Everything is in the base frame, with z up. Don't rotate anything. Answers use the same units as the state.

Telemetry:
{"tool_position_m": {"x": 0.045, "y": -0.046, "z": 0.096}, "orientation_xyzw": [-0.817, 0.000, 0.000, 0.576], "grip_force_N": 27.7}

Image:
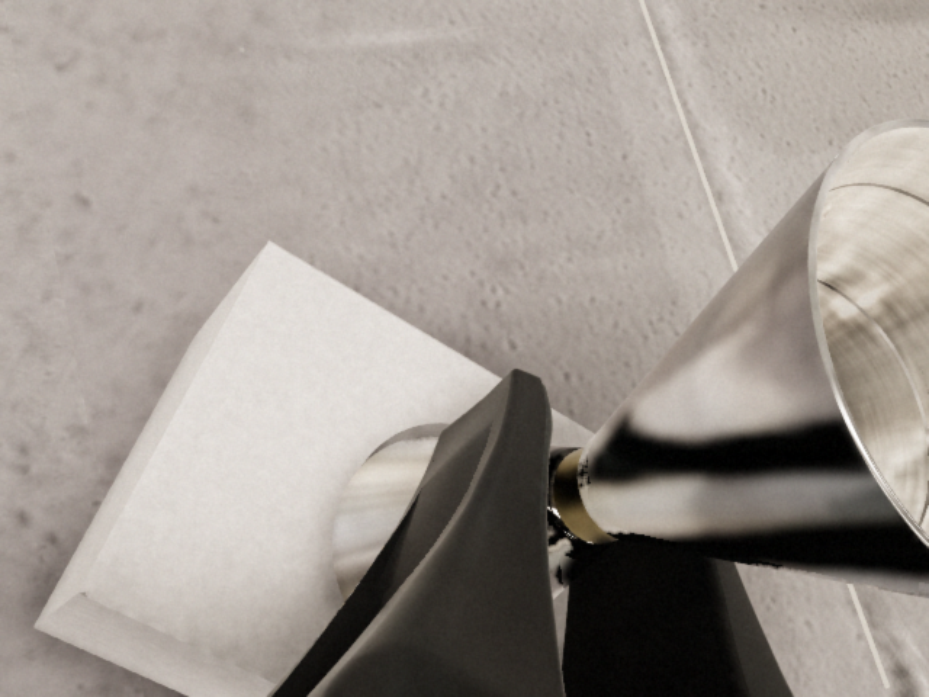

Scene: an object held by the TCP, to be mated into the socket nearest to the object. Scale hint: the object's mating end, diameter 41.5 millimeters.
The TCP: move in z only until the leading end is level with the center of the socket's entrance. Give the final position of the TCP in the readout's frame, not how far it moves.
{"x": 0.045, "y": -0.046, "z": 0.094}
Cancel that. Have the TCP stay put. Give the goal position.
{"x": 0.045, "y": -0.046, "z": 0.096}
